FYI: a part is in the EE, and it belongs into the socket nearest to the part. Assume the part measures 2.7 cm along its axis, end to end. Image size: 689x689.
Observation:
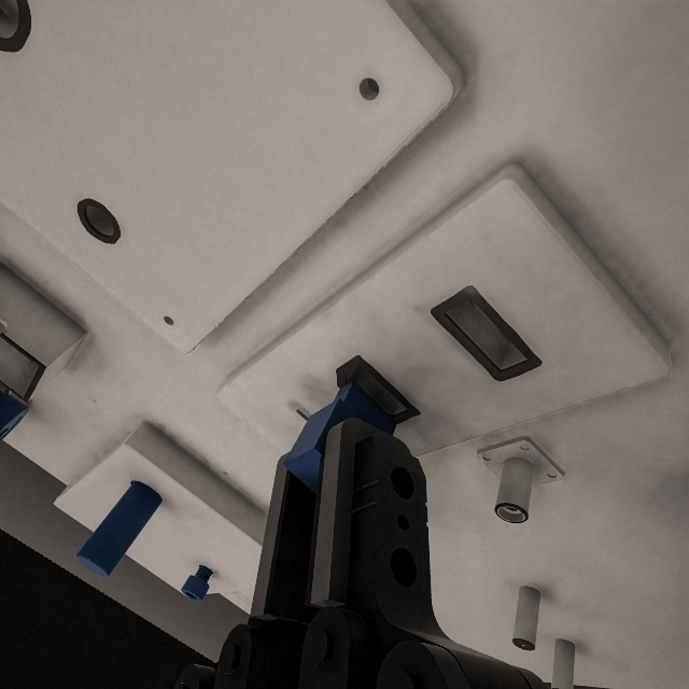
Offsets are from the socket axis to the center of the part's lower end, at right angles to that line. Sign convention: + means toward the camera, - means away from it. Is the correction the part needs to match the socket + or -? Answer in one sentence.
The correction is +.
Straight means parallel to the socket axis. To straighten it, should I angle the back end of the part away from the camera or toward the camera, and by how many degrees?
Away from the camera, 7 degrees
